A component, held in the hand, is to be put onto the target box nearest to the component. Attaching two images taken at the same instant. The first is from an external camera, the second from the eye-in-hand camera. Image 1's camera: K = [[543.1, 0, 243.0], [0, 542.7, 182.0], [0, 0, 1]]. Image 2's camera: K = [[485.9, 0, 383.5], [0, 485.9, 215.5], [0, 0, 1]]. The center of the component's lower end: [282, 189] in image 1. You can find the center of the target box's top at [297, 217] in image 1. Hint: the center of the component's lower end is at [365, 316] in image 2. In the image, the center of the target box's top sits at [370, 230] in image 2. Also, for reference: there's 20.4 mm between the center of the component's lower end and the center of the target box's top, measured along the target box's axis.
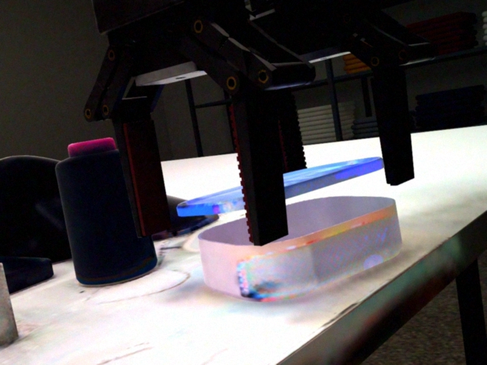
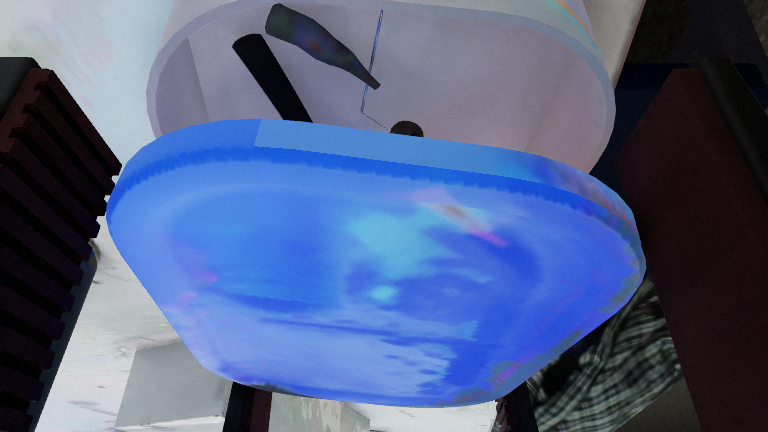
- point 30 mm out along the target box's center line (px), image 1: [290, 173]
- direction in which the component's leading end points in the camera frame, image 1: [0.22, 0.97, 0.06]
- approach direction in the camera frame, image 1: [0.16, 0.98, 0.11]
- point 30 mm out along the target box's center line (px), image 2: [369, 341]
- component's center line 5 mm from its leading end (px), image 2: [363, 335]
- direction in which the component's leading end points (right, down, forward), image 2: [0.08, -0.83, 0.55]
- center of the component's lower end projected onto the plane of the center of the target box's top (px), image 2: [366, 246]
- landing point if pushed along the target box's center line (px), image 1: [287, 220]
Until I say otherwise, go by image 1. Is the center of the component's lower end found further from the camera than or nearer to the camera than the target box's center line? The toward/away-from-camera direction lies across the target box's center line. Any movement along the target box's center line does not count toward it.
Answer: nearer
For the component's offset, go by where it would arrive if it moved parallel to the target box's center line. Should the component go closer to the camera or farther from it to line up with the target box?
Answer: Farther
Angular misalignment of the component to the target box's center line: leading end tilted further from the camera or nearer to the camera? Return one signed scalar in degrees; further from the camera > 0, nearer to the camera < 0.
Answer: -3
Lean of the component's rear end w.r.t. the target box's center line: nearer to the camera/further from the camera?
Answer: further
